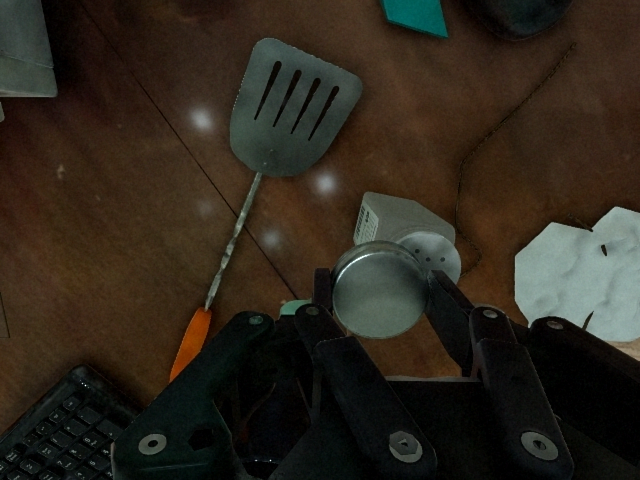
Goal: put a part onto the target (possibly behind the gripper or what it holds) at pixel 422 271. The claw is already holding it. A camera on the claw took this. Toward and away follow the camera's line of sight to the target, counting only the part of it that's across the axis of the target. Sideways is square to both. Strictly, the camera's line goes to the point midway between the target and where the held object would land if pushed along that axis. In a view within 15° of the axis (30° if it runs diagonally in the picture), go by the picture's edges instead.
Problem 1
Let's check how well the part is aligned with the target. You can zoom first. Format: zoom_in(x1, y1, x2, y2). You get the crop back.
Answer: zoom_in(220, 100, 550, 430)
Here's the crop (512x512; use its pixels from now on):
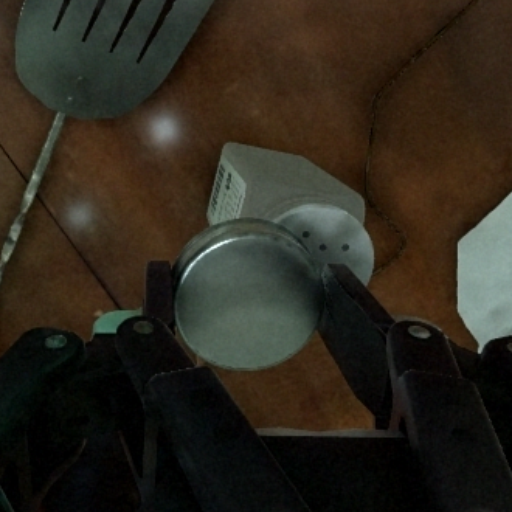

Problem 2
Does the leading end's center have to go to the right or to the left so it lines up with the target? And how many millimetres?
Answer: right, 22.4 mm

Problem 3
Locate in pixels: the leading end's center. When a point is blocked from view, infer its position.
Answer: (242, 288)

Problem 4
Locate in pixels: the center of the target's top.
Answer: (314, 265)

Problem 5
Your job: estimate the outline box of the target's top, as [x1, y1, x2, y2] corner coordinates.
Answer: [254, 207, 373, 320]

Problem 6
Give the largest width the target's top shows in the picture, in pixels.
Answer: 124 px

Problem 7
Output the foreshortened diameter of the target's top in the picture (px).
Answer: 109 px

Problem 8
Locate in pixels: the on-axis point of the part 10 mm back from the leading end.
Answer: (248, 303)

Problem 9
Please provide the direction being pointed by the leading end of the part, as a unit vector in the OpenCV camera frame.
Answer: [-0.01, -0.31, 0.95]

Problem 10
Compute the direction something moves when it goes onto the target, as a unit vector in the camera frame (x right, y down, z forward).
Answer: [0.00, -0.29, 0.96]

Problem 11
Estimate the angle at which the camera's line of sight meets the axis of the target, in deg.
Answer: 27°

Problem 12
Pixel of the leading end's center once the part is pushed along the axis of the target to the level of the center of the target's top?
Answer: (235, 269)
